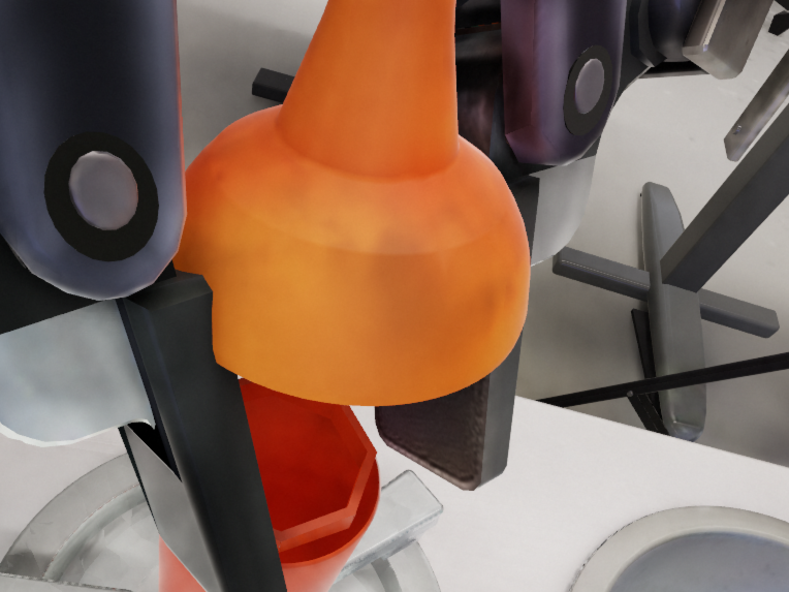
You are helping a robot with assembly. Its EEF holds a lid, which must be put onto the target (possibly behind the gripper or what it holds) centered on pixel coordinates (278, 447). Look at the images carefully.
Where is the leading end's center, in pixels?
(342, 277)
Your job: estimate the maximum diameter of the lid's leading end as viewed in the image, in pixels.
367 px
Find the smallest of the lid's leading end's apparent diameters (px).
226 px
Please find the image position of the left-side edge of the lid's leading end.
(164, 249)
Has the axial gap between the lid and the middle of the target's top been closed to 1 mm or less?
No
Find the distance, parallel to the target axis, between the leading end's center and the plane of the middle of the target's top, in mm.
32 mm
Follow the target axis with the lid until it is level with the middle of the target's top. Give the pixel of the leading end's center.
(297, 456)
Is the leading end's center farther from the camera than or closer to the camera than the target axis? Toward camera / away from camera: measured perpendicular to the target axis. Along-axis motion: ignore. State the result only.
Closer
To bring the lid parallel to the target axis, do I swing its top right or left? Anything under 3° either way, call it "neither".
Right
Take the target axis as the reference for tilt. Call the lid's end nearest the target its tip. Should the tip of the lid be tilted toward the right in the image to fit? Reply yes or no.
no
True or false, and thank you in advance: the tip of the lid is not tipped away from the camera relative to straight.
True
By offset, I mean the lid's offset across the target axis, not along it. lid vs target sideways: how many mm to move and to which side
3 mm, left
